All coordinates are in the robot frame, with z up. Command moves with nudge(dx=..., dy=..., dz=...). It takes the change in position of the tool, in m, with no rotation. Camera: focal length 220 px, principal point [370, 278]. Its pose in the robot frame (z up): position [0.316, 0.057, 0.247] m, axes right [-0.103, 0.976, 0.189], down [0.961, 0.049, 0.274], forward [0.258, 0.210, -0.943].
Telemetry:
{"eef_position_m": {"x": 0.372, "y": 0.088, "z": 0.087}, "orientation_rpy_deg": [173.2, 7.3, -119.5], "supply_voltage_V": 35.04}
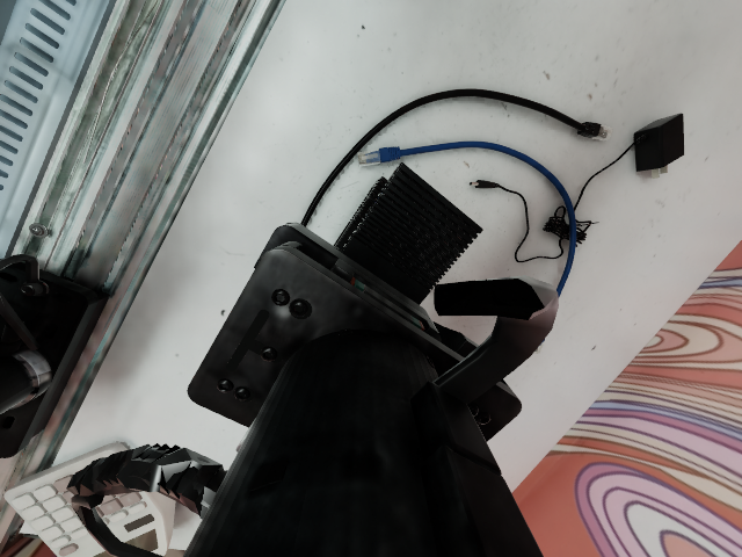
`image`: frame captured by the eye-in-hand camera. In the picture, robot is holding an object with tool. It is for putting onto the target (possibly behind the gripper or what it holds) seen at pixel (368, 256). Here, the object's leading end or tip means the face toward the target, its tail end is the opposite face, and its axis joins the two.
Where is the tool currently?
{"x": 0.372, "y": 0.088, "z": 0.087}
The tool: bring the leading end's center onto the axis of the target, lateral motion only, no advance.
nudge(dx=-0.006, dy=0.004, dz=0.000)
